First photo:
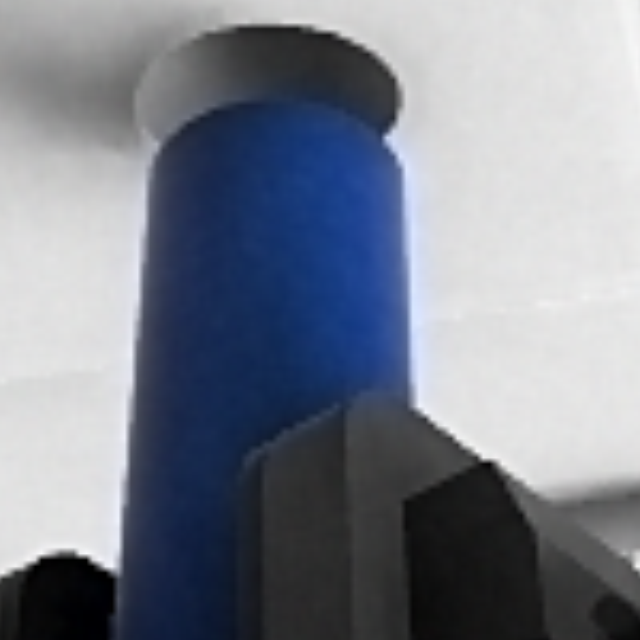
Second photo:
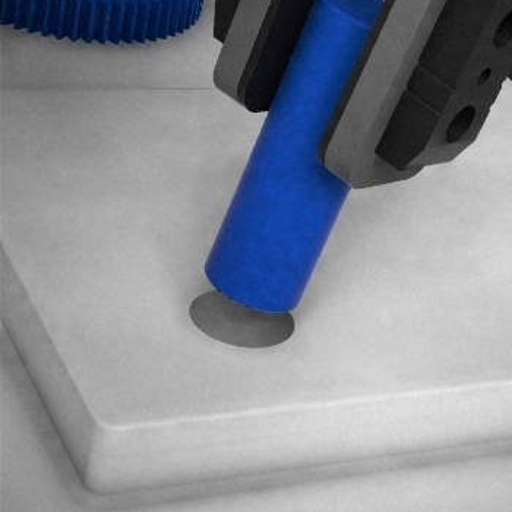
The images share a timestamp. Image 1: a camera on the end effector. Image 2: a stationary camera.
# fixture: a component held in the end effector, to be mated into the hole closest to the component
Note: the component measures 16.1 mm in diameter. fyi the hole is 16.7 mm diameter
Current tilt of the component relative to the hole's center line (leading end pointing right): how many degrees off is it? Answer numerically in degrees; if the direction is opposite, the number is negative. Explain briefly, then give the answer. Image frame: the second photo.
Leading end at (251, 285)
30 mm back along its center line: (322, 122)
If it were straight, that would be at (286, 116)
The difference has a component of 36.2 px right
At about 6.69 px/mm, that's 36.2 / 6.69 = 5.4 mm
Its back end leans asin(5.4 / 30) = 10° that way, so its leading end points left
So: -10

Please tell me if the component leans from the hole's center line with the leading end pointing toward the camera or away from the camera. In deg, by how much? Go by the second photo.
toward, 4°
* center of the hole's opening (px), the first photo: (268, 106)
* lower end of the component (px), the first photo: (276, 186)
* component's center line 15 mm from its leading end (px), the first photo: (273, 373)
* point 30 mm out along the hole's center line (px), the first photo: (272, 537)
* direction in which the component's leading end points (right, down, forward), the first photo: [0.01, -0.68, 0.73]
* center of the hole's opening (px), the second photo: (242, 316)
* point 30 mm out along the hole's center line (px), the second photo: (276, 152)
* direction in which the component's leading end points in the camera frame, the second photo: [-0.41, 0.83, 0.38]
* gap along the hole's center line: 6.4 mm
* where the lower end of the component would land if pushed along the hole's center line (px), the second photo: (244, 318)
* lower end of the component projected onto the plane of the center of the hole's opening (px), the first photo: (276, 103)
